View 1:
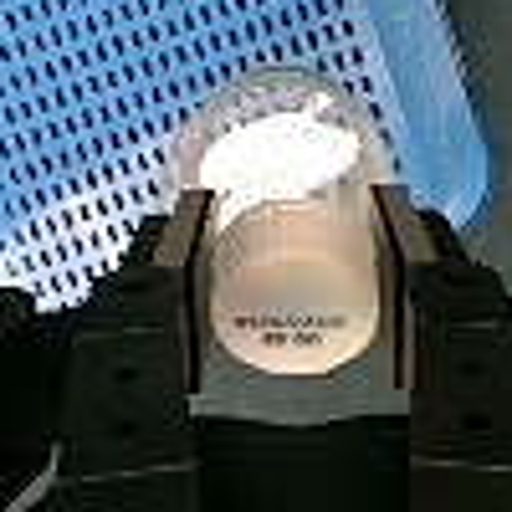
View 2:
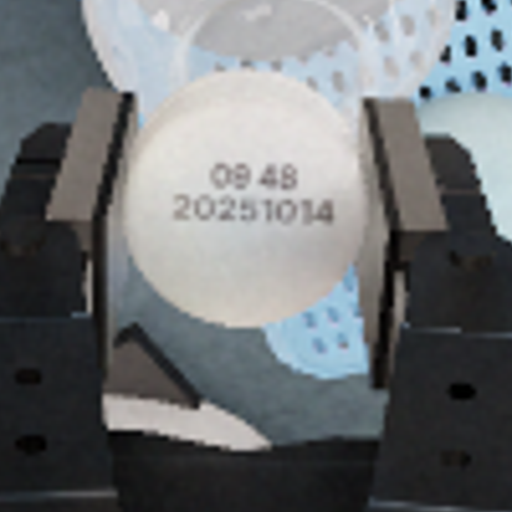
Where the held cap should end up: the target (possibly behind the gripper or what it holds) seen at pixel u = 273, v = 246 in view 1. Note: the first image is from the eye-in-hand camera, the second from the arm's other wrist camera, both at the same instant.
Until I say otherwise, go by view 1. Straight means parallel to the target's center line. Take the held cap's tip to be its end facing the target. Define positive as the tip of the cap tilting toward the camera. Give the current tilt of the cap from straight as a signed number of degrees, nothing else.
24.2
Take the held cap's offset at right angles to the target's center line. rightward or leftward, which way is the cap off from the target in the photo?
rightward
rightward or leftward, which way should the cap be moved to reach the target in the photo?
leftward
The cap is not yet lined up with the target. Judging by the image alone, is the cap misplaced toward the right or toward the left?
Toward the right
